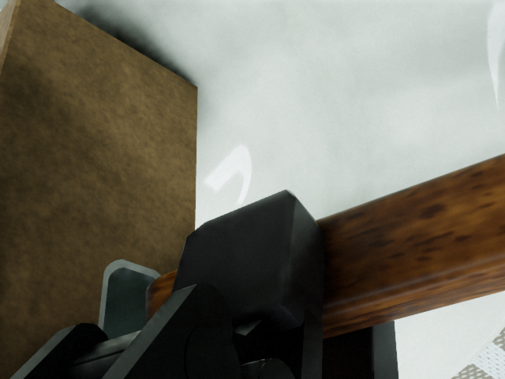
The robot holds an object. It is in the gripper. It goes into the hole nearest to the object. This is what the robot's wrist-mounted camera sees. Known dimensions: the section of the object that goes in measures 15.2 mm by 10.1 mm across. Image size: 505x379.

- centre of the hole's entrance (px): x=135, y=317
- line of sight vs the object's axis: 48 deg

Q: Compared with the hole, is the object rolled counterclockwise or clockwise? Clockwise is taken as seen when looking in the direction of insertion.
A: counterclockwise

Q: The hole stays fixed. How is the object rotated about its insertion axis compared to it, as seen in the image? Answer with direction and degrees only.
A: counterclockwise 4 degrees
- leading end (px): x=156, y=329

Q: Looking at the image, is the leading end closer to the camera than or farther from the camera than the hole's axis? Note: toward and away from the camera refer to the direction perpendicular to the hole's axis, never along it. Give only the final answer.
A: farther

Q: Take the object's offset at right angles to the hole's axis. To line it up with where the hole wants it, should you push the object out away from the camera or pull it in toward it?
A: Pull in

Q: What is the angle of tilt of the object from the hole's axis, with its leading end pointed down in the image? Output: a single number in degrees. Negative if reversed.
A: -7

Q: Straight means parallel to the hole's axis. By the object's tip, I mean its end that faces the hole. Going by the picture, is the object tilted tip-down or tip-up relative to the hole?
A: tip-up
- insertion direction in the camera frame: [-0.69, 0.42, 0.59]
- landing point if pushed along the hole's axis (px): x=152, y=331
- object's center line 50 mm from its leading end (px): x=459, y=237

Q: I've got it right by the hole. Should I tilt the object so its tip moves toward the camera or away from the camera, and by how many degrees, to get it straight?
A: Tip away from the camera, 8°

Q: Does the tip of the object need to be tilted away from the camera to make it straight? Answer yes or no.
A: yes
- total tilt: 10 deg
